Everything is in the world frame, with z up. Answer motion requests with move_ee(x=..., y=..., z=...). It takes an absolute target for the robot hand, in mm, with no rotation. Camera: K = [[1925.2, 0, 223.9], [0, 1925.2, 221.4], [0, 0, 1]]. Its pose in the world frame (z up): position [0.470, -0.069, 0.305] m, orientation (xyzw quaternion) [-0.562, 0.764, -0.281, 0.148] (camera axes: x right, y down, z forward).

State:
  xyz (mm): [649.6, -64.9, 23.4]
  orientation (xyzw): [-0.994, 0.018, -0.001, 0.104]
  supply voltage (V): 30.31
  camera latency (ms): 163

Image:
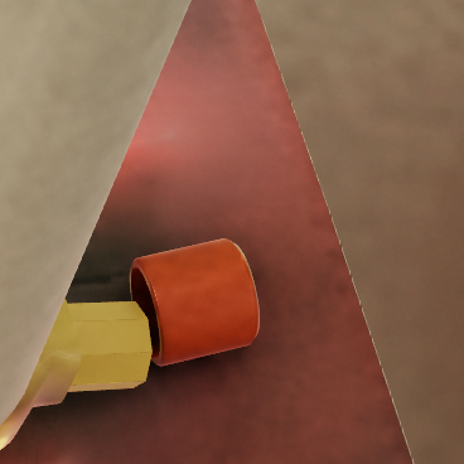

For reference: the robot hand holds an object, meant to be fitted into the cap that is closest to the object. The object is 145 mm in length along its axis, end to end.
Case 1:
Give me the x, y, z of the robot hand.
[649.6, -64.9, 23.4]
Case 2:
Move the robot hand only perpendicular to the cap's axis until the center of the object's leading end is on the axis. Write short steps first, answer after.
Now at [649.6, -64.9, 23.4]
Move by [6.1, 0.0, -0.2]
x: 649.6 + 6.1 = 655.7
y: -64.9 + 0.0 = -64.9
z: 23.4 - 0.2 = 23.2
Answer: move_ee(x=655.7, y=-64.9, z=23.2)
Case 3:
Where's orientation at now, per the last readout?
[-0.994, 0.018, -0.001, 0.104]
